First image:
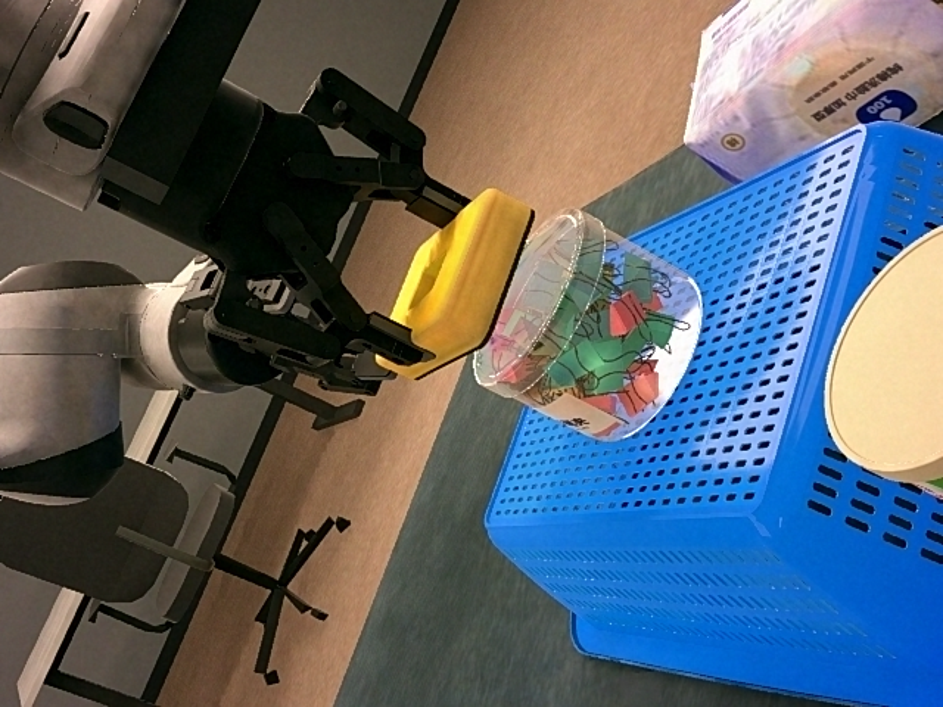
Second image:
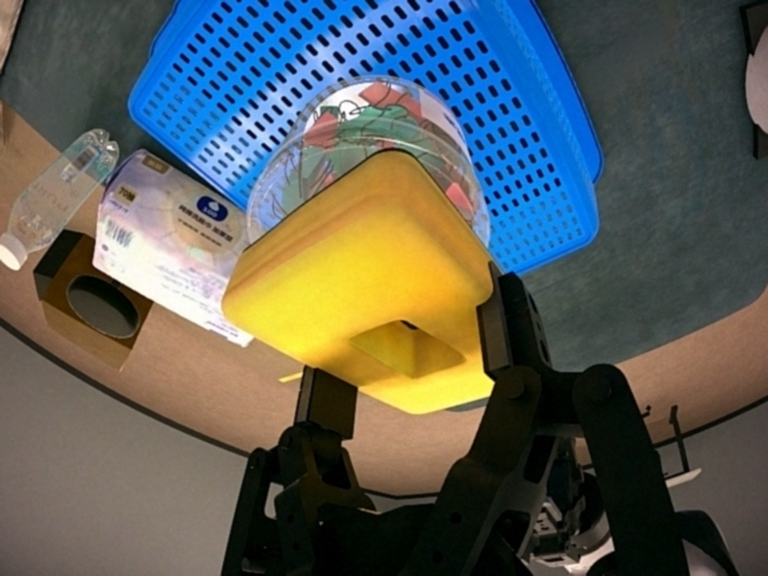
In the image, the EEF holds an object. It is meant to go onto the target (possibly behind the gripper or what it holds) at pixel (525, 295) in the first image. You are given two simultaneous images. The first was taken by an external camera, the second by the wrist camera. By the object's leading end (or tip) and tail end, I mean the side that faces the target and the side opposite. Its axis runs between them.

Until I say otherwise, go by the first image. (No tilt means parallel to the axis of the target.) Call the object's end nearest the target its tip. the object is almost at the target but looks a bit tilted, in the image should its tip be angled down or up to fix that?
its tip should be angled down.

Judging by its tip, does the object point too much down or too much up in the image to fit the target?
up

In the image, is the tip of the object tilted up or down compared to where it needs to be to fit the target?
up

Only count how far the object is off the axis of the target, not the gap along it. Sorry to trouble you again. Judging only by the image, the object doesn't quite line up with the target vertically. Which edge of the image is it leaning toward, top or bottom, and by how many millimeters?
Bottom, 14.7 mm

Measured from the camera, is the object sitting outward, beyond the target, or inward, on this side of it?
Outward

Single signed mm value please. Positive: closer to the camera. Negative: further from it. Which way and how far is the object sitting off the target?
-11.9

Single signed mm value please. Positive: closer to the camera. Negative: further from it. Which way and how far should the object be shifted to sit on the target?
11.9

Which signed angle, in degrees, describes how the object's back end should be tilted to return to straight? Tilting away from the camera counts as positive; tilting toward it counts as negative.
-3°

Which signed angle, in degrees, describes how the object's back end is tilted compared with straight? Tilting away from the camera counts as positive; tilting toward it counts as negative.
+3°
